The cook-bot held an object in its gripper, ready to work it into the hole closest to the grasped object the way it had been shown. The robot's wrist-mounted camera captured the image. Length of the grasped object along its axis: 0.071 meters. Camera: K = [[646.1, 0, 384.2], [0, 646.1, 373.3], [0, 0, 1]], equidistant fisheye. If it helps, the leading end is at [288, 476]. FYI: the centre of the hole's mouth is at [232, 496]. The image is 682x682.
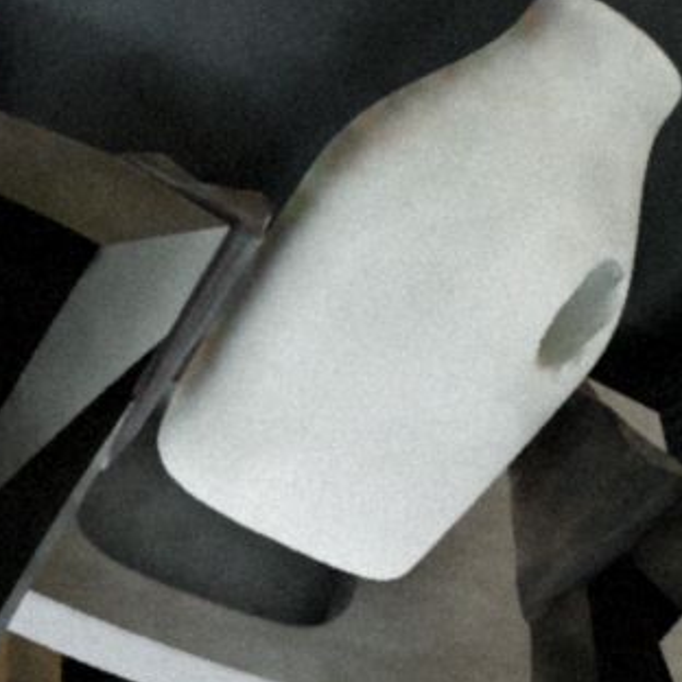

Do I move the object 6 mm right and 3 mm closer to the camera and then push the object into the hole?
Not yet. That move goes the wrong way. Tilt the object's back end 5° left and 20° closer to the camera, pivoting on its leading end. Move the object 6 mm left and 3 mm closer to the camera. Then guide it straight in.
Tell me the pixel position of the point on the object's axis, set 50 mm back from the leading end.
[511, 176]
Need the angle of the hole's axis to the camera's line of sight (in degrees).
33°
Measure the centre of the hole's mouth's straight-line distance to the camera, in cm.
9.6 cm
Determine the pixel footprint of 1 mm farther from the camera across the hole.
5.6
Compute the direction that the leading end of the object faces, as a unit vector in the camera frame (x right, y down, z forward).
[-0.56, 0.75, 0.36]
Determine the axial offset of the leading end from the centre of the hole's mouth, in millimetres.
8 mm
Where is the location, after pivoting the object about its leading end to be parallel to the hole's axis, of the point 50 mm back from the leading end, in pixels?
[469, 188]
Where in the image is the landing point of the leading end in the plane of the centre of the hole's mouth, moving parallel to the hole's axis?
[272, 502]
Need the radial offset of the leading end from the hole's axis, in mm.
6 mm
